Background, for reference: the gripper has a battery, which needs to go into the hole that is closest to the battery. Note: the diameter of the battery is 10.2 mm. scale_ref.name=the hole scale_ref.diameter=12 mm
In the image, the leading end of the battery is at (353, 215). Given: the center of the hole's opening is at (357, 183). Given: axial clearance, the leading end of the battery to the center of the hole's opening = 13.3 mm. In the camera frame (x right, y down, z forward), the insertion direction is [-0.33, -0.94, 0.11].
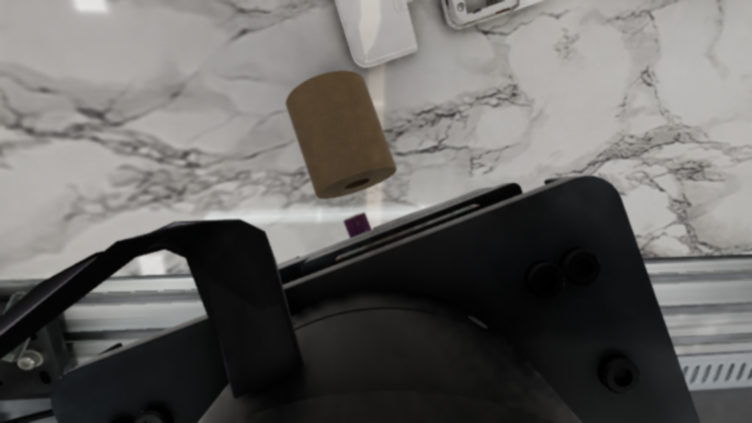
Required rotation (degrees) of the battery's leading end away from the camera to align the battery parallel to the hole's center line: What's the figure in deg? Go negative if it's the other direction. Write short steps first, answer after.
If it were straight, the battery would be seen about 83° from end-on
It's seen about 94° from end-on
Its rear end leans 94 - 83 = 11° farther from the camera, so its leading end points closer to the camera
=> 11
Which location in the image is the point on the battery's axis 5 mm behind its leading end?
(357, 226)
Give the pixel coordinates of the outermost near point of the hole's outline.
(356, 181)
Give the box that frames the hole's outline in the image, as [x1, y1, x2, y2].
[344, 178, 369, 188]
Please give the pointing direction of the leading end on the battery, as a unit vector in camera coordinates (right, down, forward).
[-0.36, -0.93, -0.08]
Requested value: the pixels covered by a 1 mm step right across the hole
2.2
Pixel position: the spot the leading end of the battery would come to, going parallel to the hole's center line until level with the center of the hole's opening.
(344, 187)
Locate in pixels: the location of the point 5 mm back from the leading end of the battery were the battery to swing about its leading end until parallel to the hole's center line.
(357, 226)
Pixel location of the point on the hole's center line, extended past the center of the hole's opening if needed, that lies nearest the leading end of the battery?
(366, 211)
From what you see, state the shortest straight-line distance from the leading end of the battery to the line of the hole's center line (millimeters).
6.3 mm
